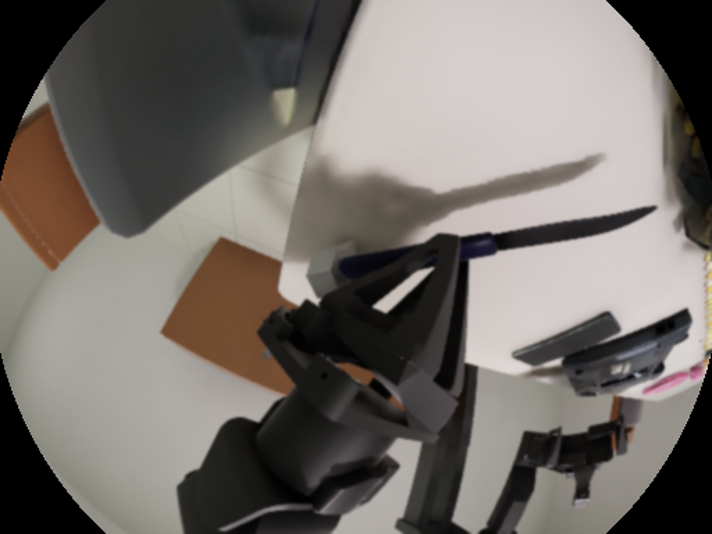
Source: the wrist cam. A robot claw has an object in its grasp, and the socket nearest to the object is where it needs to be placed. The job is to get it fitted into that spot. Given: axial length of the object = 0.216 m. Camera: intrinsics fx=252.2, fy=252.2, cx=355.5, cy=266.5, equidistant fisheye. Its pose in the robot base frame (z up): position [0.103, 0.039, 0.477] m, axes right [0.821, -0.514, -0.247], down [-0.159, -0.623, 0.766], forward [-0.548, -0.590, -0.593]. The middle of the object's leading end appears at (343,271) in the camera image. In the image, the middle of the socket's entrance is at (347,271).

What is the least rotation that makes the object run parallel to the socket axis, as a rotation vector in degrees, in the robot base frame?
[0, 3, -3]
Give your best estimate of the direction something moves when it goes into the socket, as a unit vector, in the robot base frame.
[-1.00, 0.00, 0.00]
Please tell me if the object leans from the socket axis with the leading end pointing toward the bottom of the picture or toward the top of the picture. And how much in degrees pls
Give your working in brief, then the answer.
Leading end at (343,271)
50 mm back along its center line: (401,260)
If it were straight, that would be at (403,260)
The difference has a component of 0.0 px toward the bottom of the picture
At about 1.53 px/mm, that's 0.0 / 1.53 = 0.0 mm
Its rear end leans asin(0.0 / 50) = 0° that way
So: 0°
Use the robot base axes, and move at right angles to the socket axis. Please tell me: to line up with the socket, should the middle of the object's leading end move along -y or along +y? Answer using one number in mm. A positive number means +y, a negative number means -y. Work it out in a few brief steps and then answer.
Move toward the bottom of the picture ≈ 0.6 mm, along [0.00, -0.70, 0.71]
Move to the far side ≈ 7.3 mm, along [0.00, -0.71, -0.70]
y: 0.6 × -0.7 + 7.3 × -0.71 = -5.6 mm
So: -5.6
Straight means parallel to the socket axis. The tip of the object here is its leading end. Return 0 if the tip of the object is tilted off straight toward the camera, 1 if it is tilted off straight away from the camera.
1
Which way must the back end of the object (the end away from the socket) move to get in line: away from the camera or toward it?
Away from the camera
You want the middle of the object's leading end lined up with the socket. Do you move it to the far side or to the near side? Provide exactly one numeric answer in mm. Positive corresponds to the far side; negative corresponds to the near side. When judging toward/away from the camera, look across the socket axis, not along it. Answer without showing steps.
+7.3
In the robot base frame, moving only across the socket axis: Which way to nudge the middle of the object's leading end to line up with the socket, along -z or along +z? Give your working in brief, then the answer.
Move toward the bottom of the picture ≈ 0.6 mm, along [0.00, -0.70, 0.71]
Move to the far side ≈ 7.3 mm, along [0.00, -0.71, -0.70]
z: 0.6 × 0.71 + 7.3 × -0.7 = -4.7 mm
So: -z
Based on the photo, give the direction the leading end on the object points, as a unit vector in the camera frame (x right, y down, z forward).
[-0.78, 0.15, 0.60]
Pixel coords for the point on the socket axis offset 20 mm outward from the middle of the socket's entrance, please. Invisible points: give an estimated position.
(369,267)
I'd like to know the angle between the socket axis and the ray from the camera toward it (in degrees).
55
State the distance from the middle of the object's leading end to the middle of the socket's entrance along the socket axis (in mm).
1.2
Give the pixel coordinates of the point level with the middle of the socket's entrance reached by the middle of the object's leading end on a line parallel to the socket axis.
(341,271)
